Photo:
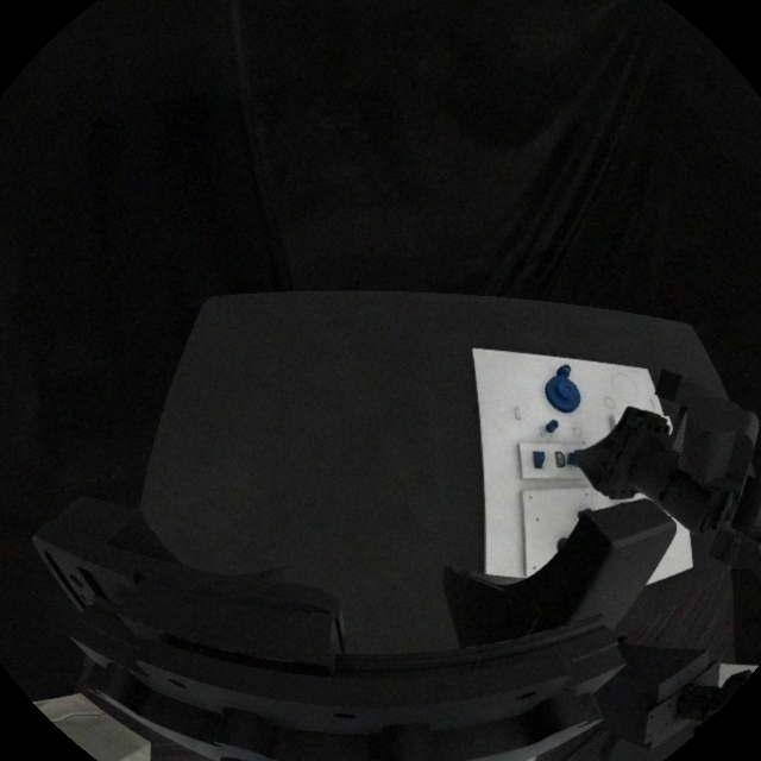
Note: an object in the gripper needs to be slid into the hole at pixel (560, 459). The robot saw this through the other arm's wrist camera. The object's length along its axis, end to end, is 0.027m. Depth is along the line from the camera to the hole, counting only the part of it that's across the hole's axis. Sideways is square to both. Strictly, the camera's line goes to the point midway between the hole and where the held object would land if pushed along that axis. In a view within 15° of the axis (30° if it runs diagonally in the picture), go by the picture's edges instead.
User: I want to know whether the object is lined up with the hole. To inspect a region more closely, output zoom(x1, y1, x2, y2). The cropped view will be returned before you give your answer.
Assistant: zoom(500, 400, 620, 520)
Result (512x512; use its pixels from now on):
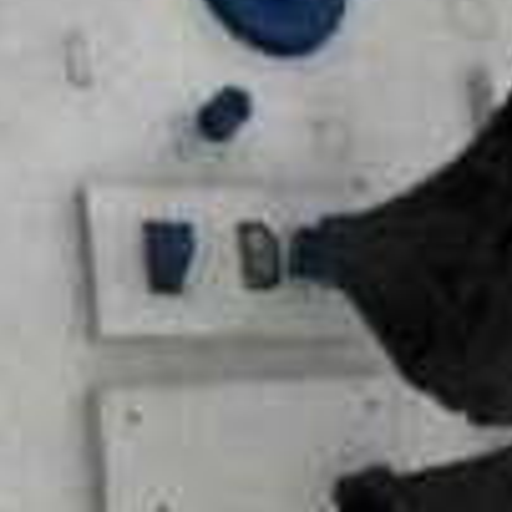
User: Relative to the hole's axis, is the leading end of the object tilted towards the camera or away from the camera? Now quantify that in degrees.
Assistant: Unclear from this view: somewhere between 15 deg towards and 24 deg away. A closer look or another angle would help.
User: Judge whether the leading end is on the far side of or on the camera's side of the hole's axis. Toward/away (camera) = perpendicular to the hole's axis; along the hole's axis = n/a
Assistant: Far side
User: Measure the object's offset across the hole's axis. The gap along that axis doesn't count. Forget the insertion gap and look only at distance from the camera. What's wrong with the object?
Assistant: Too far from the camera.
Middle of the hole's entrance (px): [260, 255]
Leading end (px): [300, 254]
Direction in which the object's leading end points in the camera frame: [-0.22, 0.24, 0.95]
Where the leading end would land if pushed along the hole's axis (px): [294, 258]
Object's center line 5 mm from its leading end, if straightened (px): [307, 249]
